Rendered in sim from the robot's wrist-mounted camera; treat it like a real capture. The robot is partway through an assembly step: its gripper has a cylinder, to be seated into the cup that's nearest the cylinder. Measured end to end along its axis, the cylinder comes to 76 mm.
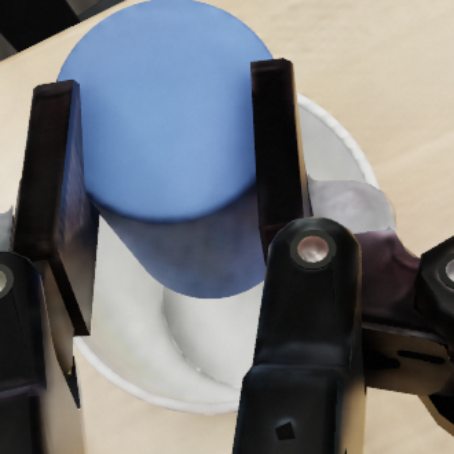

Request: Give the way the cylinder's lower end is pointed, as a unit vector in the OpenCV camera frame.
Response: [0.09, 0.24, 0.97]
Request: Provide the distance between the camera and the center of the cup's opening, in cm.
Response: 26.6 cm
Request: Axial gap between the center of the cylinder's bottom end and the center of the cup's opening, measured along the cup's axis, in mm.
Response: Can't tell exactly from nearly end-on: probably 0 to 19 mm. A side view would settle it.
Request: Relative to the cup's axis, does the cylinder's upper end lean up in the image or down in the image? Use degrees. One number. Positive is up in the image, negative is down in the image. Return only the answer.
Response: 1
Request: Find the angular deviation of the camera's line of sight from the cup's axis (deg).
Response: 14
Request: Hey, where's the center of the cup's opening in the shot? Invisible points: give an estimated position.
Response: [212, 239]
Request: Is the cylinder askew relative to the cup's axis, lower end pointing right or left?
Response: Left
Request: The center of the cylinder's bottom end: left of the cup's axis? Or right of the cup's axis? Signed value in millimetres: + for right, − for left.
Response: 1
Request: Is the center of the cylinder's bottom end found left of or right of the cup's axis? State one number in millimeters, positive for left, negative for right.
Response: -1
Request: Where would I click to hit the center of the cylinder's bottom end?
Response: [211, 215]
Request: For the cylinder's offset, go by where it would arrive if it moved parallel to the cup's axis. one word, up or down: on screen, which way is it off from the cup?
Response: up
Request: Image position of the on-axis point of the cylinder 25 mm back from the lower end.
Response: [199, 187]
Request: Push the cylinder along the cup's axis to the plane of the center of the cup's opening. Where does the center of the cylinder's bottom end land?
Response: [216, 221]
